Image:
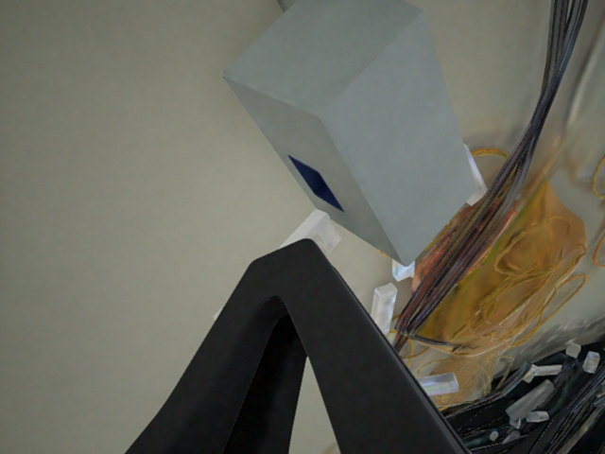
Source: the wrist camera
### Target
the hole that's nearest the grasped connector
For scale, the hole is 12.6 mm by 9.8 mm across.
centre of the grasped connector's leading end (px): [331, 222]
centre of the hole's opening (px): [316, 184]
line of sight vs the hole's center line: 77 degrees
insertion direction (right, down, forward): [0.68, -0.72, 0.15]
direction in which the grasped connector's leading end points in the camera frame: [0.68, -0.71, 0.17]
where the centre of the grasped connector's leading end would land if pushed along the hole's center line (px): [339, 213]
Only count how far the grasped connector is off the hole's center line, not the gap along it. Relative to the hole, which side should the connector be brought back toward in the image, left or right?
Left
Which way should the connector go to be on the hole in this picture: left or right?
left
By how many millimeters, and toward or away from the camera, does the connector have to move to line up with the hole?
5.3 mm toward the camera.
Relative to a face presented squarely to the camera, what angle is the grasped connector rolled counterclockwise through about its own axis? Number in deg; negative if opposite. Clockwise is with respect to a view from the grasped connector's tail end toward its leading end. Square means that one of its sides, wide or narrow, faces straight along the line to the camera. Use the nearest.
-31
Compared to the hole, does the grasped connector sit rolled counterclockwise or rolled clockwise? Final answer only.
counterclockwise
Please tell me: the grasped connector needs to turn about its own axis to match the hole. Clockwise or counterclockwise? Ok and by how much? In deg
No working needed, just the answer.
clockwise, 16 degrees
